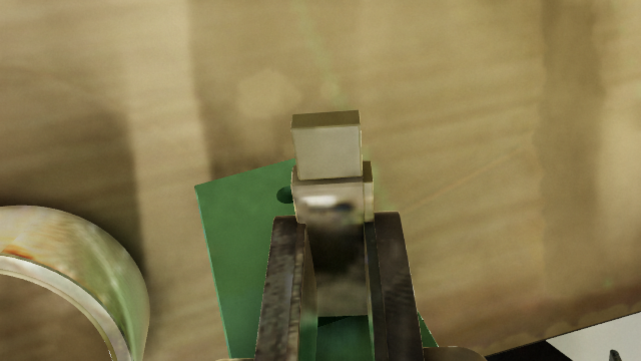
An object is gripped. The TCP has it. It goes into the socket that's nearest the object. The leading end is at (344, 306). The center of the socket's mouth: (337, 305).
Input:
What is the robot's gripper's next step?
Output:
Roll the object 19° anticlockwise, as seen from its rear end. Move the object 2 mm to the left and 1 mm away from the viewer. Then slide it straight in.

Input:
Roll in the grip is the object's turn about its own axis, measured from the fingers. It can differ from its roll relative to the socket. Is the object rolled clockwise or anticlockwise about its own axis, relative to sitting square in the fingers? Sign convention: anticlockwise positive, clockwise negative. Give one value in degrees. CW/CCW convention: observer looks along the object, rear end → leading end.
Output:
-1

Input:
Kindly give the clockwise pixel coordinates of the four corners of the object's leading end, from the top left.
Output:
(313, 295), (374, 292), (376, 317), (313, 319)

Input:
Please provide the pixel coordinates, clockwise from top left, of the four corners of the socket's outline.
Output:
(300, 303), (362, 283), (374, 308), (310, 330)

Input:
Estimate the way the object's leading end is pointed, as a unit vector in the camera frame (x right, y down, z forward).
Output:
[0.09, 0.75, 0.66]

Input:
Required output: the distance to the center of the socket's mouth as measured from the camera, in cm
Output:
12.7 cm

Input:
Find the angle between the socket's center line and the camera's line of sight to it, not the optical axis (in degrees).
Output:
35°

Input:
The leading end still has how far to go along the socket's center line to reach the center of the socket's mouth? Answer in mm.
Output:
0 mm

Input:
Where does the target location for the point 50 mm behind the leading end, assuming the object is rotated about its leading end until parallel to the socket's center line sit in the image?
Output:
(329, 144)

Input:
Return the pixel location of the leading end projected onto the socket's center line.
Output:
(337, 304)

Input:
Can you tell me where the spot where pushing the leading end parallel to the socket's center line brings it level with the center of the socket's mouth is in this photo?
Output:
(344, 307)
